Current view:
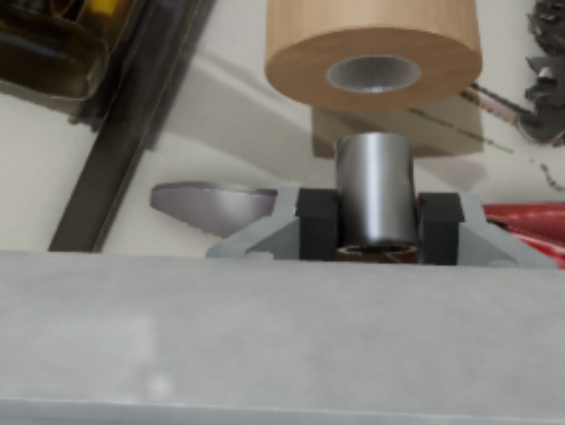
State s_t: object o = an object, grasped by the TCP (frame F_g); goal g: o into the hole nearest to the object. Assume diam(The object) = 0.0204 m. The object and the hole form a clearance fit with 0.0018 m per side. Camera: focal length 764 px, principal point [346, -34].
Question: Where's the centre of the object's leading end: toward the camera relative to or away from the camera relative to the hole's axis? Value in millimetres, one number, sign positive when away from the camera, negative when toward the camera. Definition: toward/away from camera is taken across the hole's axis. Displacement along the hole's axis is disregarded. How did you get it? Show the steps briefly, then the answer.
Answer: Leading end at [372, 141], hole at [373, 74]
Gap along the axis ≈ 17.0 mm
Pushed straight in, it lands at [370, 80]
Its miss has a component of 5.5 px away from the camera
Scale that way ≈ 1.44 px/mm
Offset = 5.5 / 1.44 = 3.8 mm
Final answer: +3.8

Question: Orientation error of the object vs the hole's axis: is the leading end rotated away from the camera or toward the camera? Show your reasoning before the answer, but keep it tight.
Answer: If it were straight, the object would be seen about 72° from end-on
It's seen about 77° from end-on
Its rear end leans 77 - 72 = 5° away from the camera, so its leading end points toward the camera
Final answer: toward
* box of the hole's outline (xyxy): [329, 56, 417, 91]
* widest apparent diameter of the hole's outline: 88 px
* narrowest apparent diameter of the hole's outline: 35 px
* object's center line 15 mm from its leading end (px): [375, 201]
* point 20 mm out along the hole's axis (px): [376, 148]
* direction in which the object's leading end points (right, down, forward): [-0.03, -0.90, 0.43]
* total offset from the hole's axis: 3.9 mm
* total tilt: 5 deg
